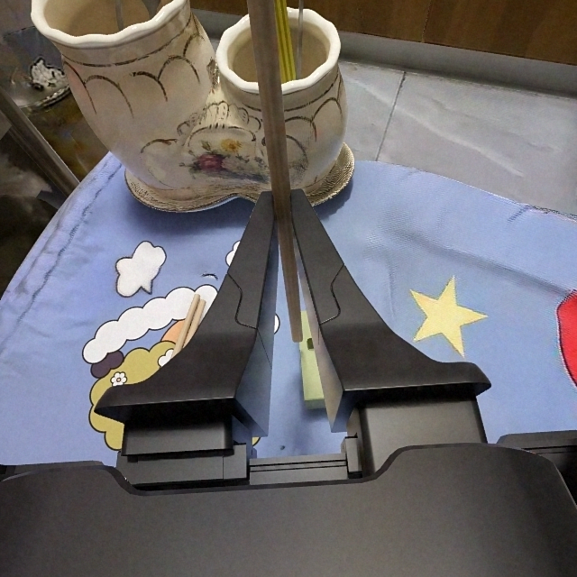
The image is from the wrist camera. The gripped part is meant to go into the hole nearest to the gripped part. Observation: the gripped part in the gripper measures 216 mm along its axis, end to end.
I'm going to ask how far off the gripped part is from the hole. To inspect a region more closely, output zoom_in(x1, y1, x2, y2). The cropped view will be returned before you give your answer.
zoom_in(260, 300, 360, 400)
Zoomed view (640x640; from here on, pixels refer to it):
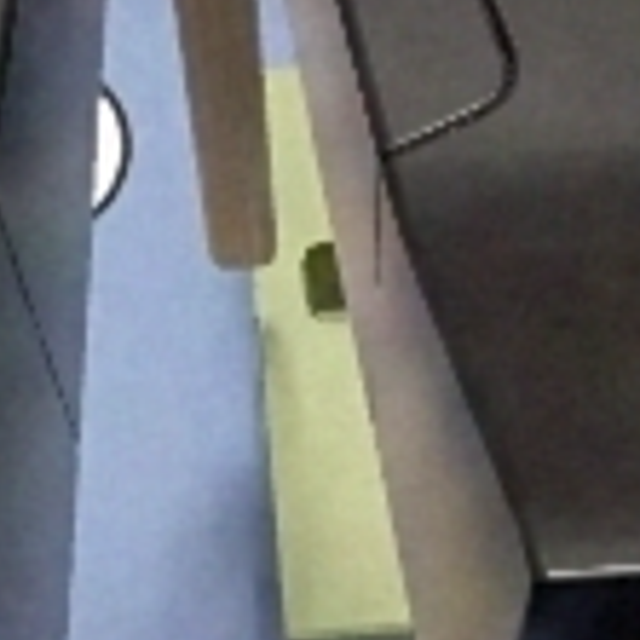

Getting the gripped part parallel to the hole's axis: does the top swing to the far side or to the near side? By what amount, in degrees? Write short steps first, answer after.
If it were straight, the gripped part would be seen about 18° from end-on
It's seen about 21° from end-on
Its top leans 21 - 18 = 3° to the far side, so its lower end points to the near side
Answer: 3° to the near side

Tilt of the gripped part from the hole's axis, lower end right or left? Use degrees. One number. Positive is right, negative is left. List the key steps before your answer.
Lower end at (242, 239)
30 mm back along its center line: (228, 109)
If it were straight, that would be at (218, 125)
The difference has a component of 11.6 px right
At about 12.32 px/mm, that's 11.6 / 12.32 = 0.9 mm
Its top leans asin(0.9 / 30) = 2° that way, so its lower end points left
Answer: -2
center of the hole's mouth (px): (345, 279)
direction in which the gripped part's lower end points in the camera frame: [0.06, 0.46, 0.89]
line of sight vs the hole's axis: 17°
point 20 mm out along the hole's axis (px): (339, 215)
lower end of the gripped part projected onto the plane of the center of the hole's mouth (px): (256, 306)
